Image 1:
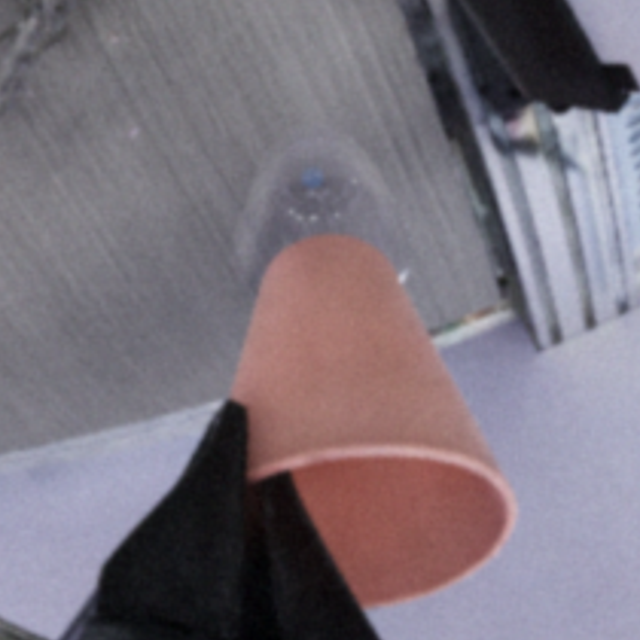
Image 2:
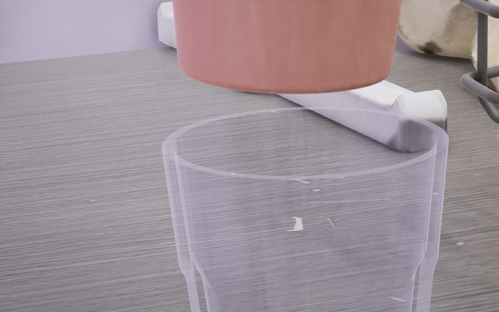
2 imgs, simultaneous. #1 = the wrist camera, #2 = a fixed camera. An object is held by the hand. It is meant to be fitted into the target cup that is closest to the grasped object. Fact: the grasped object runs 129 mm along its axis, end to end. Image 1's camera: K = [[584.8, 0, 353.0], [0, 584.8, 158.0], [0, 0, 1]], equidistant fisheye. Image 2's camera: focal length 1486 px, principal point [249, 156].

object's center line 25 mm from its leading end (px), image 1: [333, 326]
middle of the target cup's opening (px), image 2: [304, 139]
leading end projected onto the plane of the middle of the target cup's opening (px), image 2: [287, 141]
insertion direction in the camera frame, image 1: [-0.10, -0.41, 0.91]
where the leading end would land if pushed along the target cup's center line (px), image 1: [326, 266]
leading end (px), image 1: [329, 291]
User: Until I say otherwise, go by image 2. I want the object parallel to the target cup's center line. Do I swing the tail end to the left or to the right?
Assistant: left
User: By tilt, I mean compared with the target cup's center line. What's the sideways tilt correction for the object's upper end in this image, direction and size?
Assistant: Left, 3.3°
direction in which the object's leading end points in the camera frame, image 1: [-0.10, -0.36, 0.93]
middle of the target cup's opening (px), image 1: [323, 257]
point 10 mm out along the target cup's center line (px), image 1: [324, 269]
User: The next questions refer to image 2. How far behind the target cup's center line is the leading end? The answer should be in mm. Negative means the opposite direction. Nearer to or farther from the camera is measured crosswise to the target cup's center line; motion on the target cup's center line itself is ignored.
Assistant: -1
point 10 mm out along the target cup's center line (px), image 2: [303, 106]
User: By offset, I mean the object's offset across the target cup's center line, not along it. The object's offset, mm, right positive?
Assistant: -5 mm
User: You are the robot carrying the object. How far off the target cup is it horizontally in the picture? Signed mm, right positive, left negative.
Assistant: -5 mm
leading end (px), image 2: [284, 74]
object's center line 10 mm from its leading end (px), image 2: [285, 40]
